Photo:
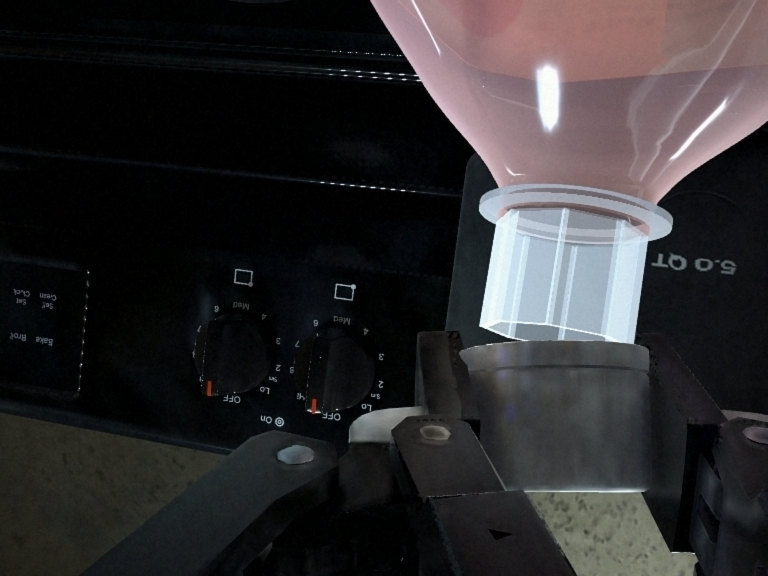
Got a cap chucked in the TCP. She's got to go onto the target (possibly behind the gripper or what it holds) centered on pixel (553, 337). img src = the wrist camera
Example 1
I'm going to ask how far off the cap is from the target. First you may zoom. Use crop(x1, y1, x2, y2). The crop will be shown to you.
crop(428, 200, 768, 540)
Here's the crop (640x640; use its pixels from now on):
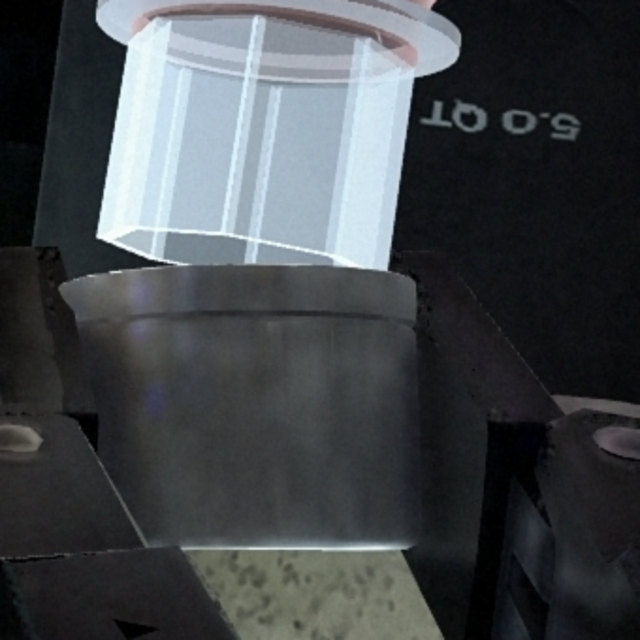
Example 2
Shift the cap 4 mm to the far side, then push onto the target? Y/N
No. Tilt the cap's back end 10° left, pivoting on its leading end. Then make that move, and guide it straight on.
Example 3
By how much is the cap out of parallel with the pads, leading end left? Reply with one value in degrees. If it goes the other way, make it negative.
0
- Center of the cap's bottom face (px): [231, 284]
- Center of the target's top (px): [236, 258]
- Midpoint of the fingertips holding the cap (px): [202, 343]
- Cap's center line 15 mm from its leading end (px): [238, 452]
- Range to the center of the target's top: 16.5 cm
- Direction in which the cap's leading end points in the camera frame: [0.00, -0.98, 0.22]
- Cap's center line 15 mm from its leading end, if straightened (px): [207, 450]
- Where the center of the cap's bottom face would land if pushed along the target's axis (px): [236, 251]
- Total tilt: 10°
